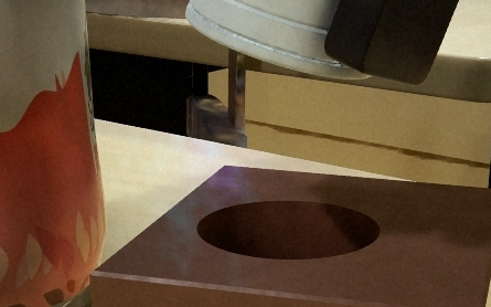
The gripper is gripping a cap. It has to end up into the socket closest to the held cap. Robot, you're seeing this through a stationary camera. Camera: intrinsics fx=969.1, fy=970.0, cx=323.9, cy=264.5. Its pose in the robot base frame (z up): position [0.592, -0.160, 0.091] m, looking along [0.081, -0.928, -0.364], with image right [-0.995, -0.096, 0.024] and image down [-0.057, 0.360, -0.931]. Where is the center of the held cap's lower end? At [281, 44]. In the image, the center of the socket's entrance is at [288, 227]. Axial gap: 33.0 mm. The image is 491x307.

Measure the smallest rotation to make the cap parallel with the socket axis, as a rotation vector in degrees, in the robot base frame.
[2, 16, 0]
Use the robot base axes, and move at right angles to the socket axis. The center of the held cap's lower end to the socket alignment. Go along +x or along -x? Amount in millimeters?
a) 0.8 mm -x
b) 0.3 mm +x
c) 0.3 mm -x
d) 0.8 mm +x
a
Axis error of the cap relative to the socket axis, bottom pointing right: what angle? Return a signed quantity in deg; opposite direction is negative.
-15
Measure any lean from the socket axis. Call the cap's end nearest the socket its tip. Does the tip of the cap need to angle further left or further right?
Further right
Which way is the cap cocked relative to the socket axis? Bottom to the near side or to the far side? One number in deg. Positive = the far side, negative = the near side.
4
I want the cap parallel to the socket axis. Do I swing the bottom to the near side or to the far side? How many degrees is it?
Near side, 4°
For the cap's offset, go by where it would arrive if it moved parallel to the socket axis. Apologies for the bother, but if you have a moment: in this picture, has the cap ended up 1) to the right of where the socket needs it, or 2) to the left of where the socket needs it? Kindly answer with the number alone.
2
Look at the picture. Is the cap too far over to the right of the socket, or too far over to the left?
left
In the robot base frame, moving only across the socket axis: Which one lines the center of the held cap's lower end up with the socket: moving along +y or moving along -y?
-y
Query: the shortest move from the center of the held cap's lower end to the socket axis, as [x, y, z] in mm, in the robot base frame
[-0.8, -5.8, 0.0]
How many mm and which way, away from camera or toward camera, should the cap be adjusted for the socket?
5.7 mm away from the camera.
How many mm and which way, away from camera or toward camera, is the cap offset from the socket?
5.7 mm toward the camera.
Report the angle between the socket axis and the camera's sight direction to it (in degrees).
71°
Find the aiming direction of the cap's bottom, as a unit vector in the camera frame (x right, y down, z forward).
[-0.29, 0.87, 0.40]
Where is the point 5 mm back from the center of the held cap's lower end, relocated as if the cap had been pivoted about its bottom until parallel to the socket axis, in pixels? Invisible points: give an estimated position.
[281, 12]
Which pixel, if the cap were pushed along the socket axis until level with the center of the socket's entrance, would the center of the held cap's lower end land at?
[279, 238]
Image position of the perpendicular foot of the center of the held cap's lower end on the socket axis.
[290, 39]
